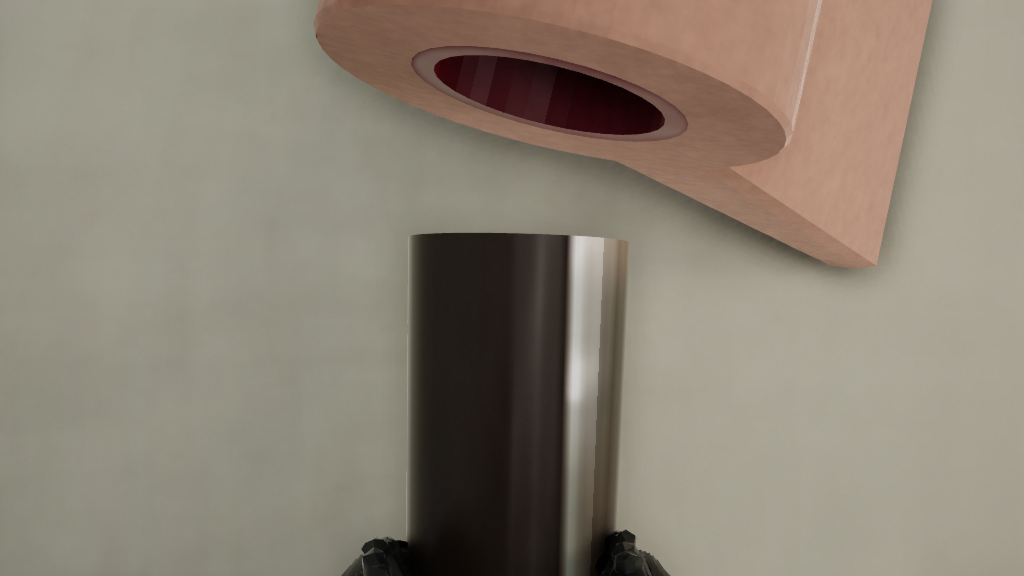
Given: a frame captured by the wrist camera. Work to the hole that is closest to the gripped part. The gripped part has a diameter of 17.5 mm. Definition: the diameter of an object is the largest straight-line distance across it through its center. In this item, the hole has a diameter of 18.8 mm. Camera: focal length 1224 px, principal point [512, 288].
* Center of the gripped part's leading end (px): [519, 240]
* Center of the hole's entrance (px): [548, 97]
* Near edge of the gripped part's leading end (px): [522, 233]
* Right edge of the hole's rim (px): [663, 125]
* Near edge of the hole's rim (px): [556, 66]
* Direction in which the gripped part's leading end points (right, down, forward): [0.03, -1.00, 0.02]
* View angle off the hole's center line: 76°
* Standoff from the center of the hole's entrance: 11.6 mm
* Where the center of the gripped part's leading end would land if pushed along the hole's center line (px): [552, 99]

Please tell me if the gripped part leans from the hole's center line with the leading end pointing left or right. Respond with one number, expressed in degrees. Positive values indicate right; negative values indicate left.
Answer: -12

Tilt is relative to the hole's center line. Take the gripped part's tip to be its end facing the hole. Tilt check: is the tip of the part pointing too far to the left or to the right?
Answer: left

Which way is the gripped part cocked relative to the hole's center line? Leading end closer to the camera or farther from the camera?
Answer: Closer

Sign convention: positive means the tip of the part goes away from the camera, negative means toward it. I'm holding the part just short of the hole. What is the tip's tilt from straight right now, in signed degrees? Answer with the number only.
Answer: -4

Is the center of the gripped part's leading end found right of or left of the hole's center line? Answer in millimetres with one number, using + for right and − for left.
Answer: 0.3
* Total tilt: 13°
